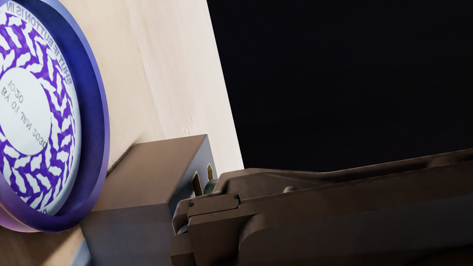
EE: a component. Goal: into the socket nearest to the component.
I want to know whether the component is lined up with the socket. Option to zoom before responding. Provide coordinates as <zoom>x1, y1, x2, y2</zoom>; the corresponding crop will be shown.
<zoom>140, 150, 240, 250</zoom>
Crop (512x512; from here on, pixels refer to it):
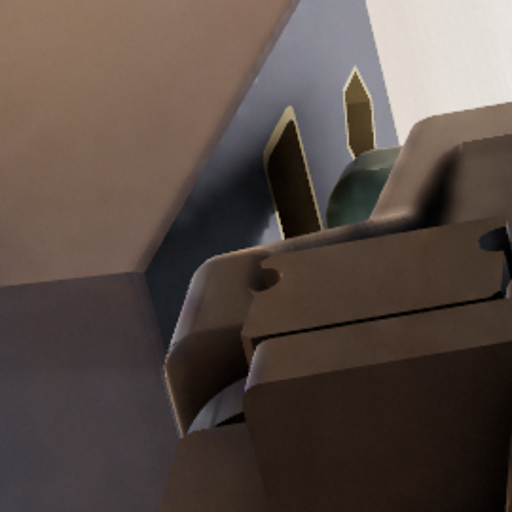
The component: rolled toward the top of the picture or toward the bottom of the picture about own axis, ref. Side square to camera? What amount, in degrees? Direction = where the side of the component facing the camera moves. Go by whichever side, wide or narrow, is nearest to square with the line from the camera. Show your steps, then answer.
Across its leading end, its midline runs from (321, 177) to (354, 311)
Square to the camera, that would run from (329, 171) to (346, 319)
So it's rolled about 24° toward the bottom of the picture
Final answer: Down, 24°
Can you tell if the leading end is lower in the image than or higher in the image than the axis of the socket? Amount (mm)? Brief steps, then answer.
Leading end at (337, 244), socket at (304, 240)
Gap along the axis ≈ 1.5 mm
Pushed straight in, it lands at (317, 247)
Its miss has a component of 8.2 px toward the bottom of the picture
Scale that way ≈ 14.33 px/mm
Offset = 8.2 / 14.33 = 0.6 mm
Final answer: Lower, 0.6 mm
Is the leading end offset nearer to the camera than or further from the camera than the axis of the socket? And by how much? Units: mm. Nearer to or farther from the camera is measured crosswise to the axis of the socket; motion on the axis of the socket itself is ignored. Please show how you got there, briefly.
Leading end at (337, 244), socket at (304, 240)
Gap along the axis ≈ 1.5 mm
Pushed straight in, it lands at (317, 247)
Its miss has a component of 11.6 px further from the camera
Scale that way ≈ 4.21 px/mm
Offset = 11.6 / 4.21 = 2.8 mm
Final answer: Further, 2.8 mm
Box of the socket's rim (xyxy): [265, 113, 341, 368]
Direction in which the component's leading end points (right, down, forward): [-0.97, 0.15, 0.21]
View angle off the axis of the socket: 73°
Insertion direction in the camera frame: [-0.97, 0.14, 0.21]
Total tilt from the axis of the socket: 1°
